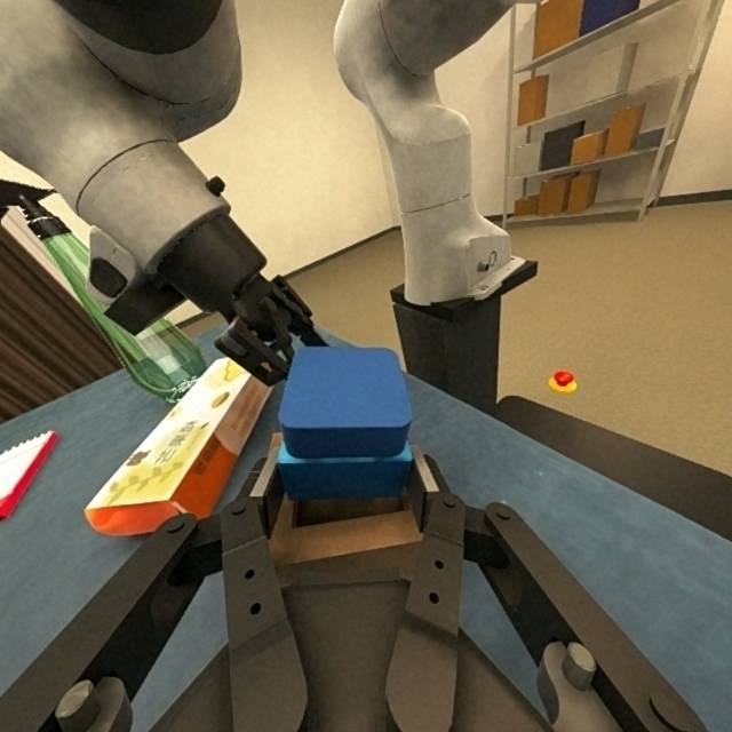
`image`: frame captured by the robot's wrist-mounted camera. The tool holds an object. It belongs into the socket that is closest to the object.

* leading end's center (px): (346, 448)
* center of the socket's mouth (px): (348, 472)
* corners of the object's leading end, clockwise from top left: (303, 411), (388, 410), (402, 497), (287, 500)
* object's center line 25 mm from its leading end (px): (346, 423)
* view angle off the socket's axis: 46°
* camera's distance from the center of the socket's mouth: 18.0 cm
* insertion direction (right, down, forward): [-0.01, 0.93, 0.36]
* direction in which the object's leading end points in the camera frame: [-0.05, 0.78, 0.62]
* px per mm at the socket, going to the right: 1.6
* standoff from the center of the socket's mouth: 13.5 mm
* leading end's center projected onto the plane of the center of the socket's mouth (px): (346, 464)
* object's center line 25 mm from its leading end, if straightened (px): (345, 415)

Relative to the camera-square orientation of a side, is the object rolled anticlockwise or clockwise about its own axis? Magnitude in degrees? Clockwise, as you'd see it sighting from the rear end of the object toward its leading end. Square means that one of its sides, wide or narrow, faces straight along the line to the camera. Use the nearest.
0°

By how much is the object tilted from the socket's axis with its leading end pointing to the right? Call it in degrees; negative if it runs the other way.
-1

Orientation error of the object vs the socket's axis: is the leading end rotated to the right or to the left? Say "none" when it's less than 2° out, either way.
none

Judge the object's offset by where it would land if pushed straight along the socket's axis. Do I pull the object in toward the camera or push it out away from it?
Pull it in toward the camera, 6.7 mm.

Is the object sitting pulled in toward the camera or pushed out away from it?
Pushed out away from the camera, 6.7 mm.

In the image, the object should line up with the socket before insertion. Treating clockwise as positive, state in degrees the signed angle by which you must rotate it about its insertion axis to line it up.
-6°

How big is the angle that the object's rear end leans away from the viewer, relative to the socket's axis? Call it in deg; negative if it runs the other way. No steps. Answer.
-17

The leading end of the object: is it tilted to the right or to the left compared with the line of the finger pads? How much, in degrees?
0°
